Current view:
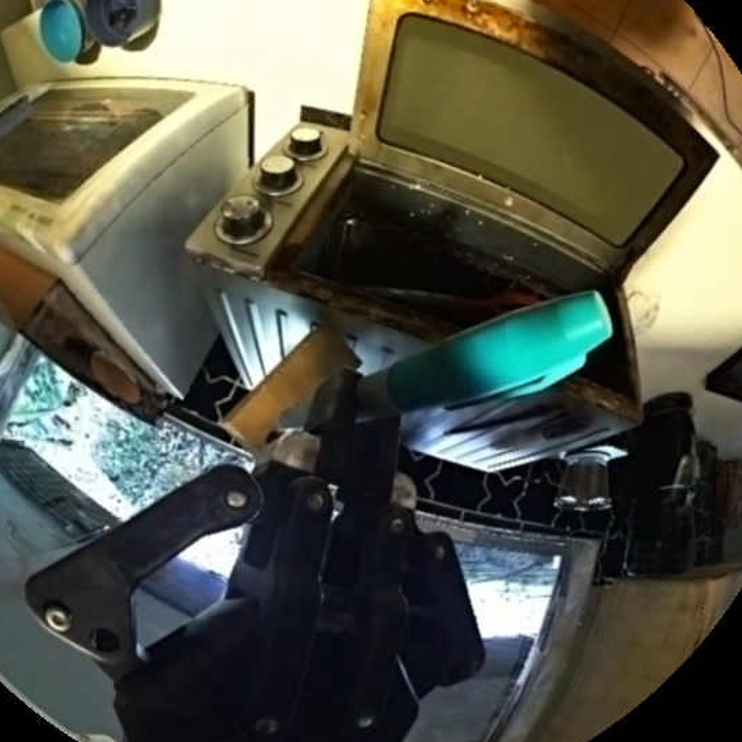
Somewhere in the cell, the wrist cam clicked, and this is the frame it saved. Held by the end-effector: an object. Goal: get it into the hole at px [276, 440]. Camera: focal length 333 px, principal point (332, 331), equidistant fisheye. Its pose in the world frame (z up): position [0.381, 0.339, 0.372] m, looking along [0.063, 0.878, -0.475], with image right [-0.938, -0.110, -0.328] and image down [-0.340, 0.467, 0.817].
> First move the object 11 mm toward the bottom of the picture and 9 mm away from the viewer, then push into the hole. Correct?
No. Swing the object's tail end 3 degrees toward the bottom of the picture, pivoting on its leading end. Then make that move, and slide it straight in.
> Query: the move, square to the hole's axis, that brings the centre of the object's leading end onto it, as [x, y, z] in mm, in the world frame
[-11.2, 5.4, 6.1]
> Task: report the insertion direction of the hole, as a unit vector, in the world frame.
[0.43, 0.90, 0.00]
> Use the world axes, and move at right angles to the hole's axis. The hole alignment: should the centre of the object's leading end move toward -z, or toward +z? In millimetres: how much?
+z, 6 mm
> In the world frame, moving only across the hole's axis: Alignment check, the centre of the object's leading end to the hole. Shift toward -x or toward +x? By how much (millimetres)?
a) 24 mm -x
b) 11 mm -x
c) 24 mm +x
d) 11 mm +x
b
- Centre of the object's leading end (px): (283, 422)
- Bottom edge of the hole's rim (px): (276, 451)
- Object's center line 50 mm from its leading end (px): (326, 410)
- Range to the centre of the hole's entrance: 21.2 cm
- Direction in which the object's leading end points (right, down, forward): [-0.48, 0.33, 0.81]
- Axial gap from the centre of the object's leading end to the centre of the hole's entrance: 33 mm
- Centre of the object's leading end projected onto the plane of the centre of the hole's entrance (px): (262, 423)
